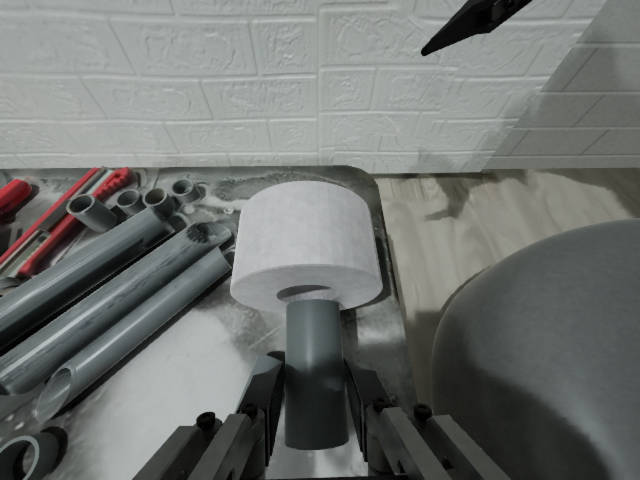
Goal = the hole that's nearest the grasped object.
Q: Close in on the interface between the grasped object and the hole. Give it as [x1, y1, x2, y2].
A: [180, 210, 410, 440]
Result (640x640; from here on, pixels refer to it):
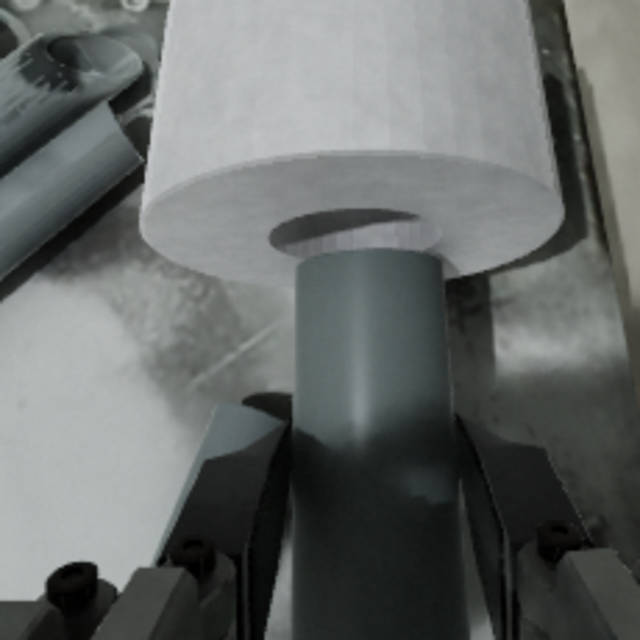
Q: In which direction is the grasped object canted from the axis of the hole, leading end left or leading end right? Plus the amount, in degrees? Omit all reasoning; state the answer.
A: 0 degrees
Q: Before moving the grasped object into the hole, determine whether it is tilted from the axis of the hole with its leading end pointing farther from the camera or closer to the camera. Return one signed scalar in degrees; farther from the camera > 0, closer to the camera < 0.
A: -3
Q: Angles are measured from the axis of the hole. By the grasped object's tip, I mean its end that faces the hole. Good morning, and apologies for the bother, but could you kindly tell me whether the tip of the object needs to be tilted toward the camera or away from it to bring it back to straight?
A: Away
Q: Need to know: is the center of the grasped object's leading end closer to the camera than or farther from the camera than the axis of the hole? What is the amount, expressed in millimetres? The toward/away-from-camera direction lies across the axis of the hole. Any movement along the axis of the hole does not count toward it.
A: farther, 15.8 mm
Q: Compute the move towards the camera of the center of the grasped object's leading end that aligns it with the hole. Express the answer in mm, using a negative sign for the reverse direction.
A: 15.8
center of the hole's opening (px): (355, 238)
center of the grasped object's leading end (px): (369, 265)
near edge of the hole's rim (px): (354, 208)
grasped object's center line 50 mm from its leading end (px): (377, 527)
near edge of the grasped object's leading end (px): (369, 248)
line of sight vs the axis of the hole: 72 degrees
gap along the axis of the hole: 1.3 mm
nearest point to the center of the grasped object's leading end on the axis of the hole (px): (355, 244)
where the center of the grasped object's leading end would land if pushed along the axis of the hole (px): (369, 260)
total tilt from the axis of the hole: 3 degrees
